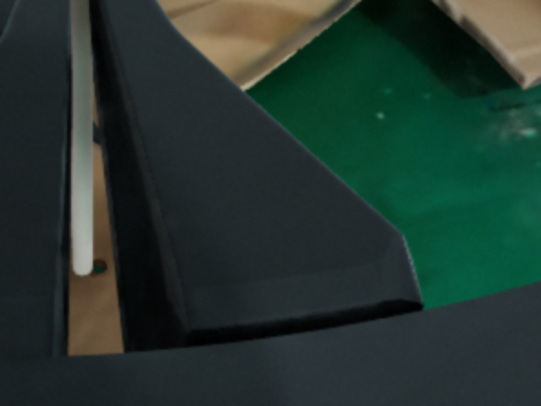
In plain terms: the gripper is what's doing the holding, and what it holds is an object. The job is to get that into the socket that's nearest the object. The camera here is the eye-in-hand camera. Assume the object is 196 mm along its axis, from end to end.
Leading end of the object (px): (82, 268)
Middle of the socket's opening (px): (97, 266)
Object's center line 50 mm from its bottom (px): (81, 143)

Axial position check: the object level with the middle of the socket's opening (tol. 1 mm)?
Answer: No
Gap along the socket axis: 2.6 mm
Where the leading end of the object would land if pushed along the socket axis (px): (82, 273)

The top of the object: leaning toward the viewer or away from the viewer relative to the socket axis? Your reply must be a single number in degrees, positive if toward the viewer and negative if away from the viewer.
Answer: 0

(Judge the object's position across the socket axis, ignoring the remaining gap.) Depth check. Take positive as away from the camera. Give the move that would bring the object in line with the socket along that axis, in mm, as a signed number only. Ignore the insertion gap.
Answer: +2.1
